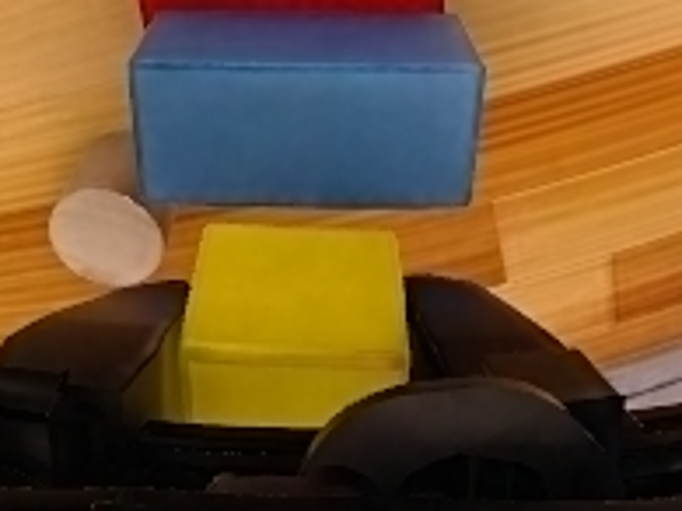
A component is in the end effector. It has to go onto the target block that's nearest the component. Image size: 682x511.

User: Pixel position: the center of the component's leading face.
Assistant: (297, 292)

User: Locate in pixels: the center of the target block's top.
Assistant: (305, 142)

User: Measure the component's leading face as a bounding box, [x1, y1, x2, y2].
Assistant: [204, 217, 396, 354]

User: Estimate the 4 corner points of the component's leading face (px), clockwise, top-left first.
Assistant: (204, 217), (396, 225), (379, 354), (209, 347)

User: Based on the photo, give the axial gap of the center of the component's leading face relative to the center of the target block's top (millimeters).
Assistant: 14.8 mm

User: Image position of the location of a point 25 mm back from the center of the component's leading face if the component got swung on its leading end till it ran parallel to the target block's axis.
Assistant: (292, 401)

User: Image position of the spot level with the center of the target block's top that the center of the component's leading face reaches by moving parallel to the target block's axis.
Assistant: (299, 240)

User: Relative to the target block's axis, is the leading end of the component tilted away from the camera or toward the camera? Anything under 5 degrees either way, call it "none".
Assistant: none

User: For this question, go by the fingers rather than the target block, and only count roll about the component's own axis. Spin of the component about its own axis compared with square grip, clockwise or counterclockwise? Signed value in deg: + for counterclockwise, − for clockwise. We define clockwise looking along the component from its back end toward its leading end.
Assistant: -2

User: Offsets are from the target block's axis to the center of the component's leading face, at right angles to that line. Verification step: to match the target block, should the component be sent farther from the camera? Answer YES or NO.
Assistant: NO

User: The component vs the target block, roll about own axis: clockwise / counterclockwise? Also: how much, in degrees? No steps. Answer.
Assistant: clockwise, 2 degrees

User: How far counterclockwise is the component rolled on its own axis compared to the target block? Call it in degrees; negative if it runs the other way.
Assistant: -2
